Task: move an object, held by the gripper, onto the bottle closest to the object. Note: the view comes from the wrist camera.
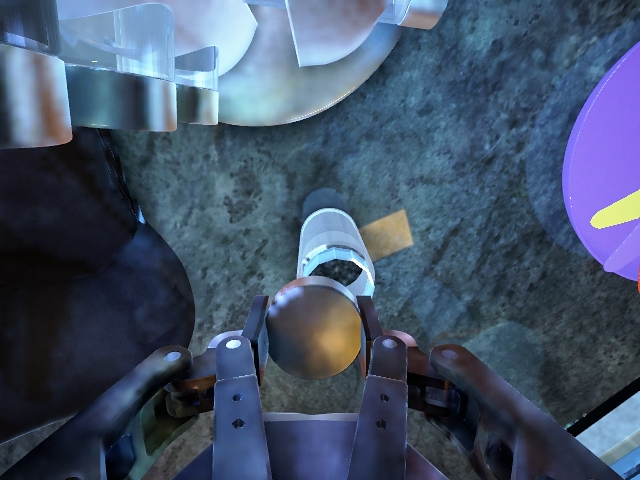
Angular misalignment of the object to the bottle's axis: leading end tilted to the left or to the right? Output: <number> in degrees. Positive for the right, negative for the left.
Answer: 0
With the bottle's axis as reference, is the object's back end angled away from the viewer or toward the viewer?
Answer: Toward
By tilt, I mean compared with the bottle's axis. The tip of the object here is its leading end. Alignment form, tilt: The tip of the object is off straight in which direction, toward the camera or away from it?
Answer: The tip is off straight by 11° away from the camera.
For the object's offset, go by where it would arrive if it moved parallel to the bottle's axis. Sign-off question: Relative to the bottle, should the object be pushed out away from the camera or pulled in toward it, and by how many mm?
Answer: In toward the camera, 6 mm
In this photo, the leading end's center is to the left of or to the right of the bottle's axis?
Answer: Left
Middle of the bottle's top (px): (337, 290)
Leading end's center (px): (314, 320)
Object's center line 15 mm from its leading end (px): (314, 333)
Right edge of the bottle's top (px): (374, 287)
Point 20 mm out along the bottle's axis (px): (341, 311)
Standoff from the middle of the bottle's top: 16 mm
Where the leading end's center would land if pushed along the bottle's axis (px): (314, 303)
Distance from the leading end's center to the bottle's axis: 14 mm
